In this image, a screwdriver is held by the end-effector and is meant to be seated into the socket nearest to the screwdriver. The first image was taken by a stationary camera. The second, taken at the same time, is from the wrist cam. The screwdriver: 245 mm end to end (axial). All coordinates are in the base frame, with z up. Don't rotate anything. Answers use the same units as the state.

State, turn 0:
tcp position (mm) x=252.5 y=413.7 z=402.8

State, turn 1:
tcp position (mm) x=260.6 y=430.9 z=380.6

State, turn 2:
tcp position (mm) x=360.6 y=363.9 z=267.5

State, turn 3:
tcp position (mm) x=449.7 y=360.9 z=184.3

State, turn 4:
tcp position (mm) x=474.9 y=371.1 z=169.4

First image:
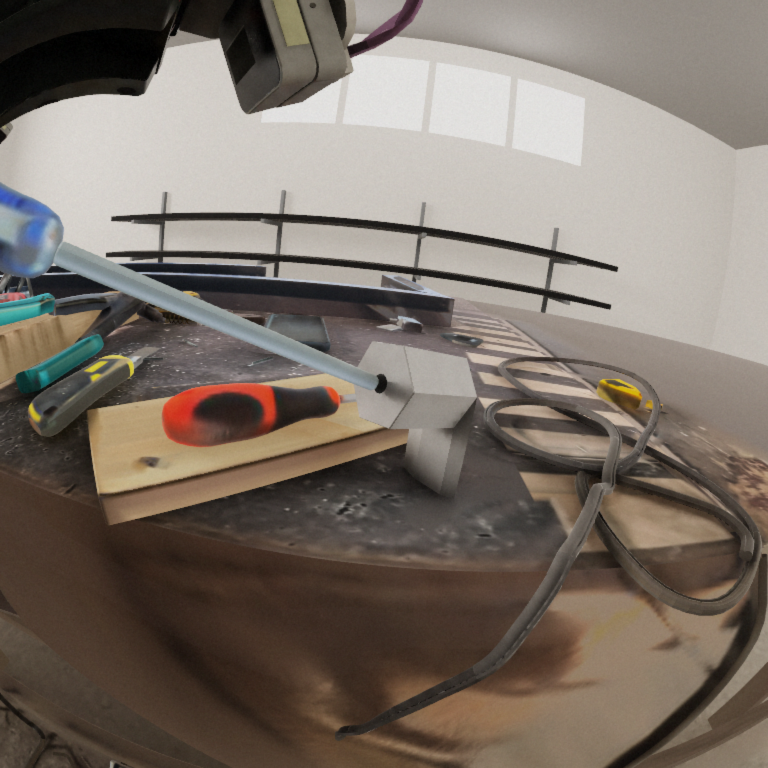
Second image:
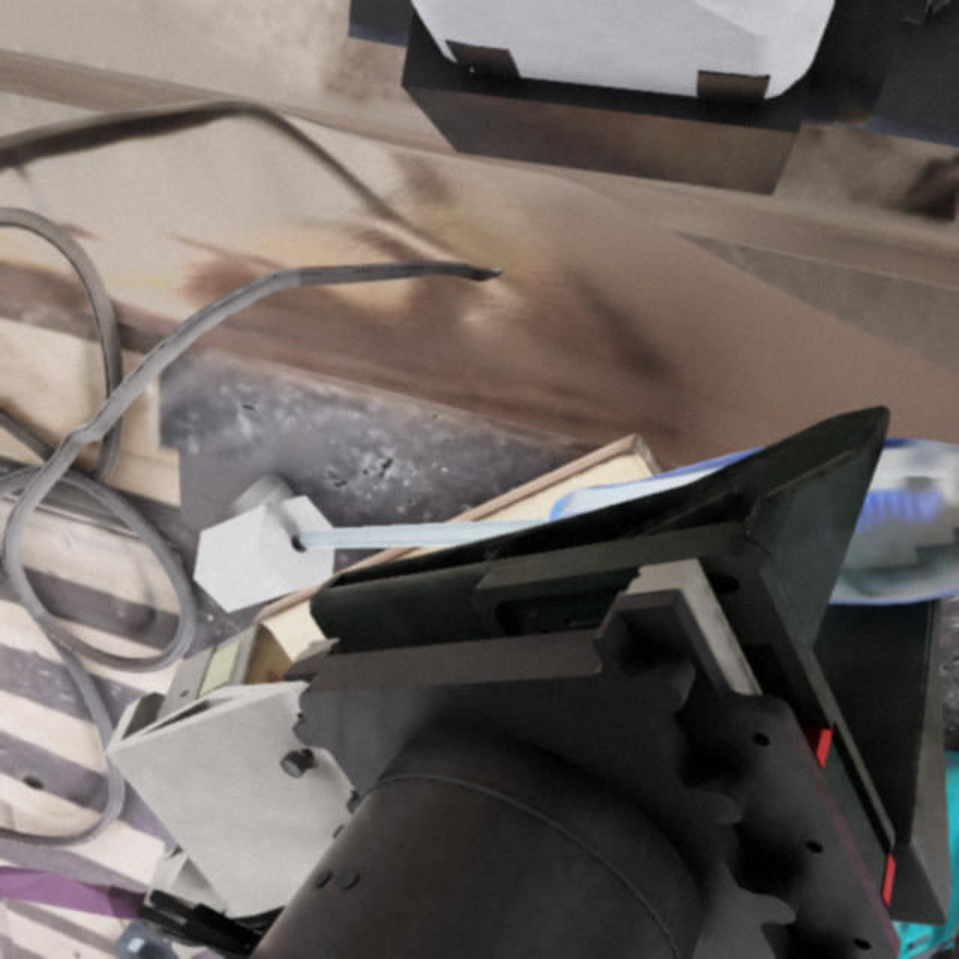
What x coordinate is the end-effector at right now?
474.9
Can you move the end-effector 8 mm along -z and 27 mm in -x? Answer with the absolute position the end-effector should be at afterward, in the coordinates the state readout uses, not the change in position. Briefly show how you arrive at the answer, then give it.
Now at x=474.9 y=371.1 z=169.4
Move by x=-27.0 y=0.0 z=-8.0
x: 474.9 - 27.0 = 447.9
y: 371.1 + 0.0 = 371.1
z: 169.4 - 8.0 = 161.4
Answer: x=447.9 y=371.1 z=161.4
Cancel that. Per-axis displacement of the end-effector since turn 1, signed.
x=214.3 y=-59.8 z=-211.2
